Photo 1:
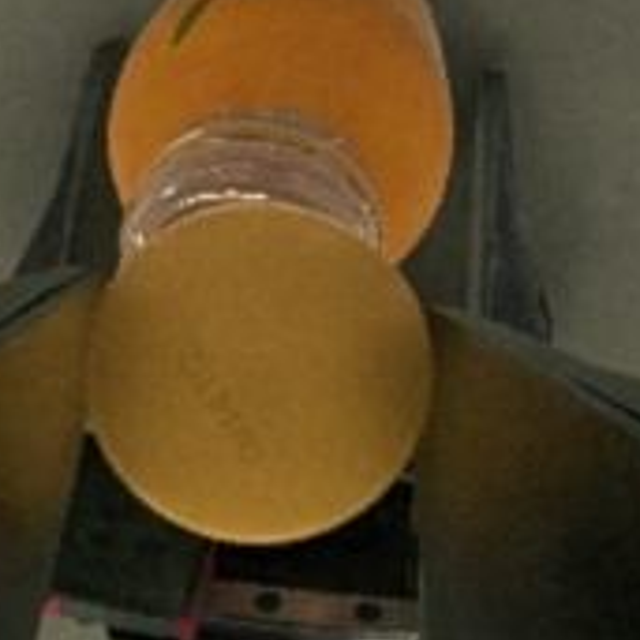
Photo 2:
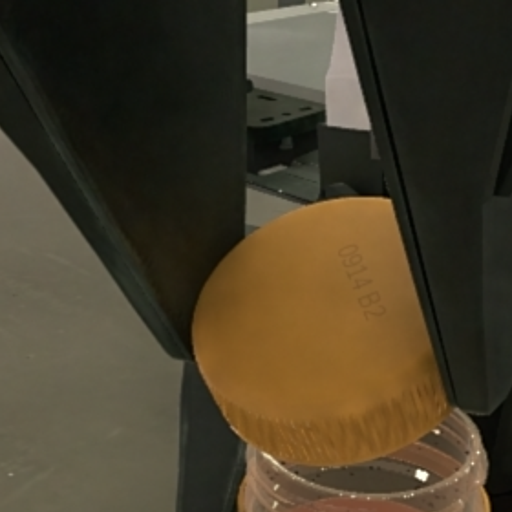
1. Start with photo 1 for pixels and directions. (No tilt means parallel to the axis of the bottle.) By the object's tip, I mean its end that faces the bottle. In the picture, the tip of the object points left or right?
left

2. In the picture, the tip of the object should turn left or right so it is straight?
right

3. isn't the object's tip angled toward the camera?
no

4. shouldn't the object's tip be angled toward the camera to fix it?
yes

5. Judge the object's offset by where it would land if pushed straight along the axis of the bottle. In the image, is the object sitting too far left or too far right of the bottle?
Right

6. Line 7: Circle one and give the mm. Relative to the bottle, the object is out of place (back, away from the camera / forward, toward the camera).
Forward, toward the camera, 0.9 mm
